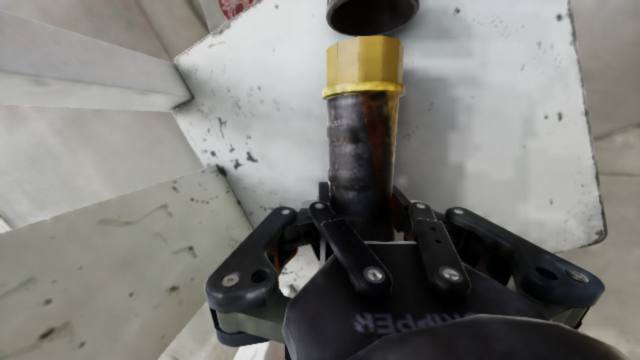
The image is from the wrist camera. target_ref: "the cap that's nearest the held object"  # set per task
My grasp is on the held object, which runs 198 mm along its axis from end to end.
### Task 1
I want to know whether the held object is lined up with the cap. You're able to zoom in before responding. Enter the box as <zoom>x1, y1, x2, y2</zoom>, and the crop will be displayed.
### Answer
<zoom>220, 0, 540, 320</zoom>
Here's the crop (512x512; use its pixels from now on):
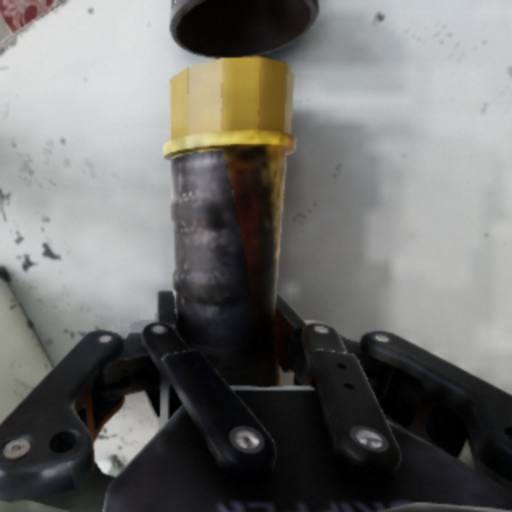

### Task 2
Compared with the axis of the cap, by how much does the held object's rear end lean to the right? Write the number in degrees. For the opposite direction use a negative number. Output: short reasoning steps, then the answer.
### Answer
Leading end at (228, 82)
50 mm back along its center line: (226, 217)
If it were straight, that would be at (224, 217)
The difference has a component of 1.7 px to the right
At about 2.48 px/mm, that's 1.7 / 2.48 = 0.7 mm
Its rear end leans asin(0.7 / 50) = 1° that way, so its leading end points to the left
Final answer: 1

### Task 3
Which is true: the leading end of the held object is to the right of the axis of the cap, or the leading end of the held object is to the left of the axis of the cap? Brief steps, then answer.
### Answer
Leading end at (228, 82), cap at (240, 29)
Gap along the axis ≈ 17.6 mm
Pushed straight in, it lands at (230, 29)
Its miss has a component of 10.3 px to the left
Scale that way ≈ 2.81 px/mm
Offset = 10.3 / 2.81 = 3.7 mm
Final answer: left

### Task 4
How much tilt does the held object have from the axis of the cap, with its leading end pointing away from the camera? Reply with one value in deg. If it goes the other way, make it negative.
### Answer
0
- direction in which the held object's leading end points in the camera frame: [-0.03, -0.97, -0.23]
